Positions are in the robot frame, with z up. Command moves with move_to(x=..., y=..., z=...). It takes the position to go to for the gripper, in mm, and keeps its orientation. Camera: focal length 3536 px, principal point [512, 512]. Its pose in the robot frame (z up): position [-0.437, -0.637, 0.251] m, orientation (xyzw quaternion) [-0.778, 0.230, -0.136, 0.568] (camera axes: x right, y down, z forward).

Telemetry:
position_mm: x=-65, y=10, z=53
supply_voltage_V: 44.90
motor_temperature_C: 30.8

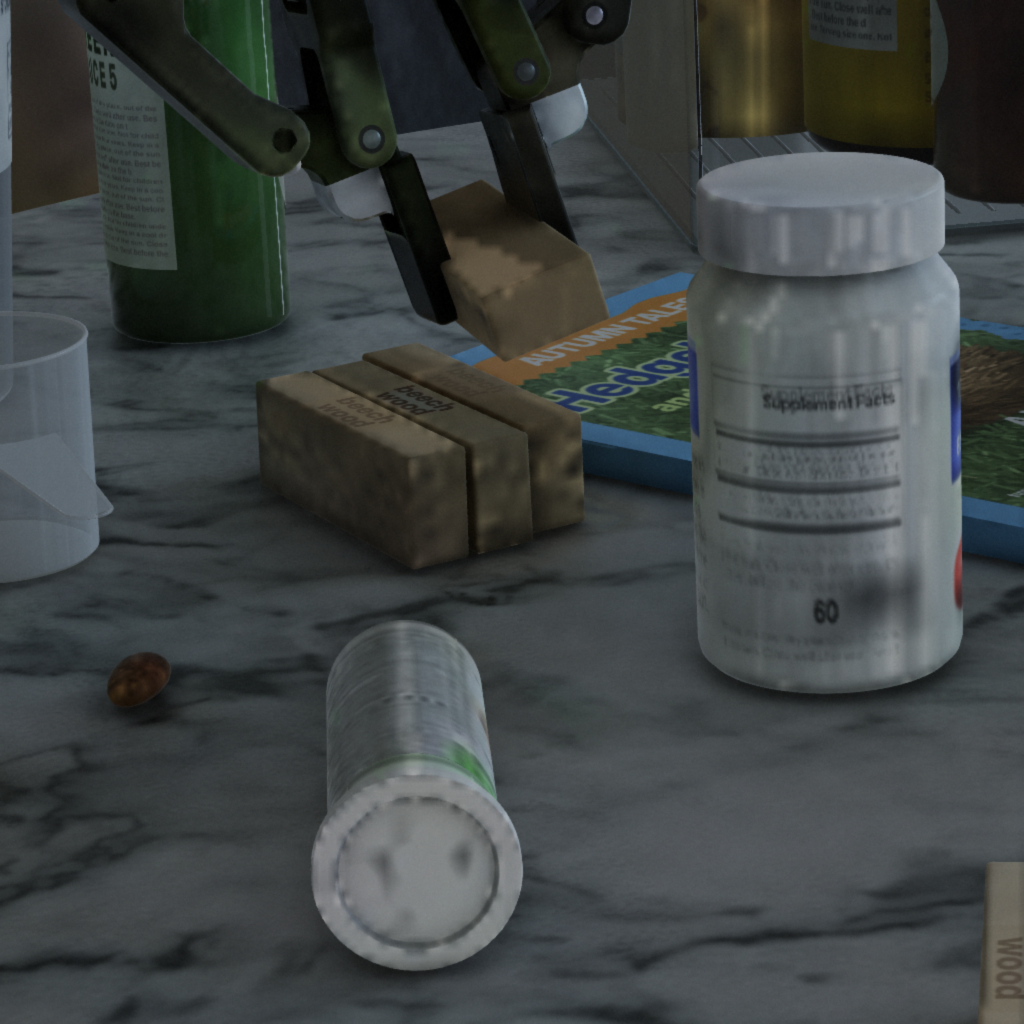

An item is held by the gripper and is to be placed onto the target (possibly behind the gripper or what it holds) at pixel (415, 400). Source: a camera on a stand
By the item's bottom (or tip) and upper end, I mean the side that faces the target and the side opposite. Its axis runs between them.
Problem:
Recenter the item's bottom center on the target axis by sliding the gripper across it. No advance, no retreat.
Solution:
move_to(x=-76, y=33, z=53)

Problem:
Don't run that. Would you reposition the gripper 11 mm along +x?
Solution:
move_to(x=-54, y=10, z=53)

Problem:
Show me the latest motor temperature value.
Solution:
30.8 C
